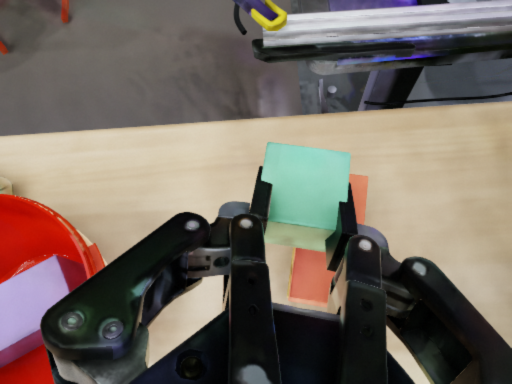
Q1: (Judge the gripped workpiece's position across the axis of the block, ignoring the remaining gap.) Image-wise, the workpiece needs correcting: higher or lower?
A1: Lower

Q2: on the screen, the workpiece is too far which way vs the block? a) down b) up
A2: b

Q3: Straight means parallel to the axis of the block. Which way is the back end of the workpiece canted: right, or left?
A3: It's canted right.

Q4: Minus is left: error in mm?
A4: -21.7 mm

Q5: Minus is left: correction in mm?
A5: 21.7 mm
